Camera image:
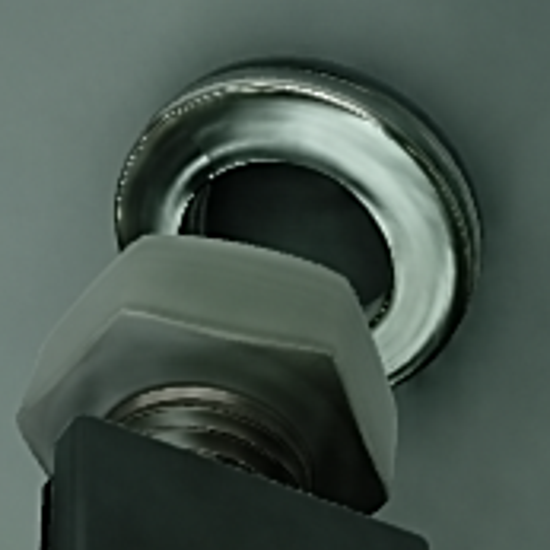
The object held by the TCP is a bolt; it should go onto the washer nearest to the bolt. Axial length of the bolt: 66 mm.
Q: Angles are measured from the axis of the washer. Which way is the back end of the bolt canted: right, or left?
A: It's canted right.
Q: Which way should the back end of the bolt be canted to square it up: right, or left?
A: It should be canted left.
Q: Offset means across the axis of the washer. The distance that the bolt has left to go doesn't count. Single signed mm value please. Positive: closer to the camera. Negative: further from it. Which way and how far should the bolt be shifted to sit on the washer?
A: 2.0
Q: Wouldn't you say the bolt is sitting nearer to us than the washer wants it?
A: No
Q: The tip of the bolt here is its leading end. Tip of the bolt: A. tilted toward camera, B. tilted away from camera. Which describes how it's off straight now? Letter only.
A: B
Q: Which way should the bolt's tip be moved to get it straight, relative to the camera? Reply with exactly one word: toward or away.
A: toward
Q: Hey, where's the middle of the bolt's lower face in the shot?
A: (221, 374)
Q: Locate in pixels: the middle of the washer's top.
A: (283, 262)
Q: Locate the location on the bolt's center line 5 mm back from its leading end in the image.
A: (213, 411)
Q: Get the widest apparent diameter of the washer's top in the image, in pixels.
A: 373 px
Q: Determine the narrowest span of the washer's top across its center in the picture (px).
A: 304 px
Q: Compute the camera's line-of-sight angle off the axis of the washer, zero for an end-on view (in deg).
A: 39 degrees
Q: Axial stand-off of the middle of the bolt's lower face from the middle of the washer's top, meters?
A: 0.0155 m
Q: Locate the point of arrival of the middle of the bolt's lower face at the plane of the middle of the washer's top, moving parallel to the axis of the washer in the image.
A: (271, 274)
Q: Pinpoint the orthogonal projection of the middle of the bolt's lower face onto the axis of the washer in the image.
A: (233, 362)
